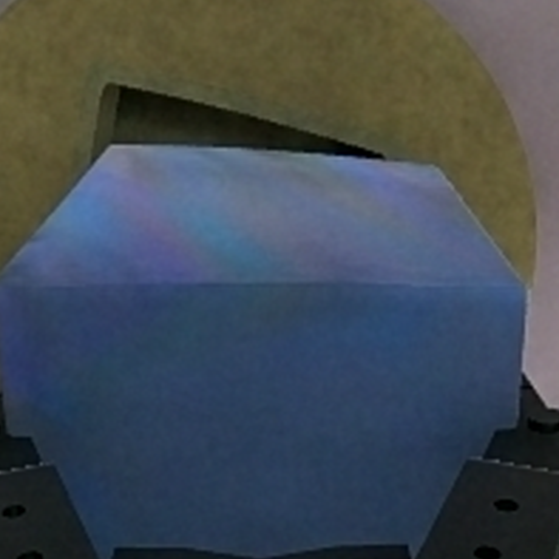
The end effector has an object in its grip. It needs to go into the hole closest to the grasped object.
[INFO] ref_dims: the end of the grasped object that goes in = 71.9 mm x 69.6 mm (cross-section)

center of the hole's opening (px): (215, 259)
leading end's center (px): (271, 316)
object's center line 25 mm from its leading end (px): (271, 362)
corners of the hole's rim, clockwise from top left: (104, 81), (395, 149), (318, 422), (54, 363)
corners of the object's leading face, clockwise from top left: (108, 143), (448, 157), (415, 467), (116, 457)
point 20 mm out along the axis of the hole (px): (210, 283)

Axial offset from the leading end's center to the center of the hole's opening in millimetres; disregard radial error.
Can't tell exactly at this size: about 17 to 39 mm. A closer look would settle it.
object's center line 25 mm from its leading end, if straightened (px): (271, 360)
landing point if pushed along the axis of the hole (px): (272, 274)

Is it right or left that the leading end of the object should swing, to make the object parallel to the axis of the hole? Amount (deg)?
0°

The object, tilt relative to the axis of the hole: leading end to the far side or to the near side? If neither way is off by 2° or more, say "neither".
neither

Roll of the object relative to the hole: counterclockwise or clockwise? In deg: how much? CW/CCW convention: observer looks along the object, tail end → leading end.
11° counterclockwise

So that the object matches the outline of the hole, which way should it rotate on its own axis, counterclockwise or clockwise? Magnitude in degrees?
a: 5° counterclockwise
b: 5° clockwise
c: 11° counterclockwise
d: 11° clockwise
d
